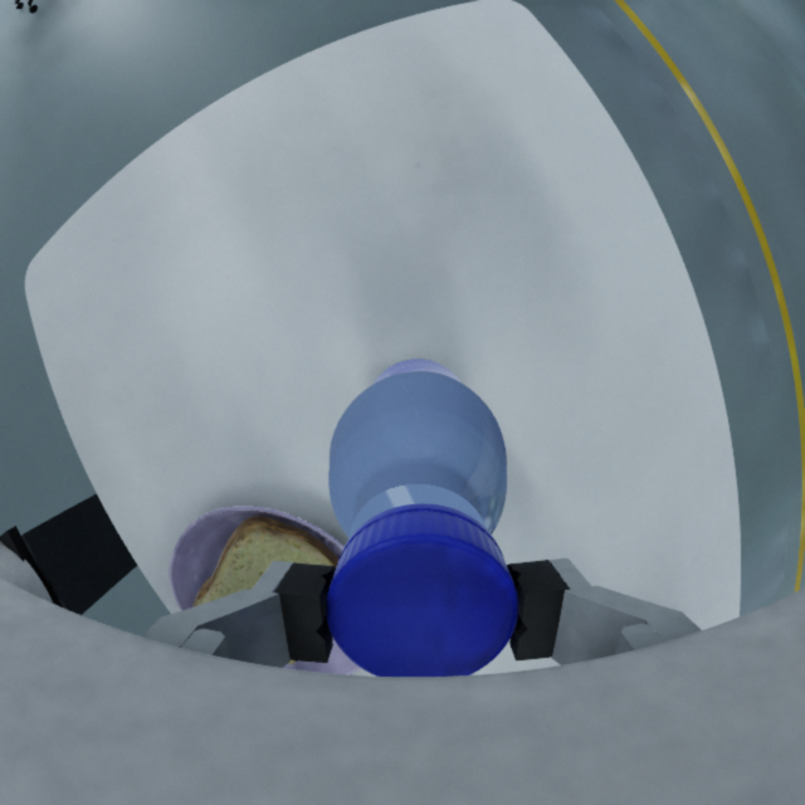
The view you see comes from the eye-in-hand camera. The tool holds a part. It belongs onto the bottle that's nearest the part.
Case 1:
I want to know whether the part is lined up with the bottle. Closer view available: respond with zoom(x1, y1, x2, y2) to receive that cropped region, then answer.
zoom(260, 390, 560, 690)
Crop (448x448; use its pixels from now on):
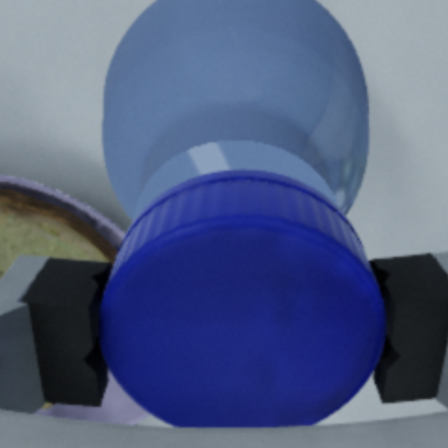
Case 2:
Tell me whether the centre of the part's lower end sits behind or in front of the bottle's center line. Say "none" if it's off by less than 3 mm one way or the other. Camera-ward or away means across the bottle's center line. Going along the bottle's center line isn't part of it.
Behind
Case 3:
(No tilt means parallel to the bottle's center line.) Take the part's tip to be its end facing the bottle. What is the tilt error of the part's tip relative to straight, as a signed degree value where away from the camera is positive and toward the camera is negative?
+5°
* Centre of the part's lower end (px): x=241, y=283
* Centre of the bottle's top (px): x=239, y=235
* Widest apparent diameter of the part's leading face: 248 px
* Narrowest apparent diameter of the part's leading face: 208 px
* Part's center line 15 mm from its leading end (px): x=241, y=334
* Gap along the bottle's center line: 4 mm
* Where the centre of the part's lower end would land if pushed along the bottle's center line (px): x=240, y=269
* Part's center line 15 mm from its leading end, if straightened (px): x=242, y=341
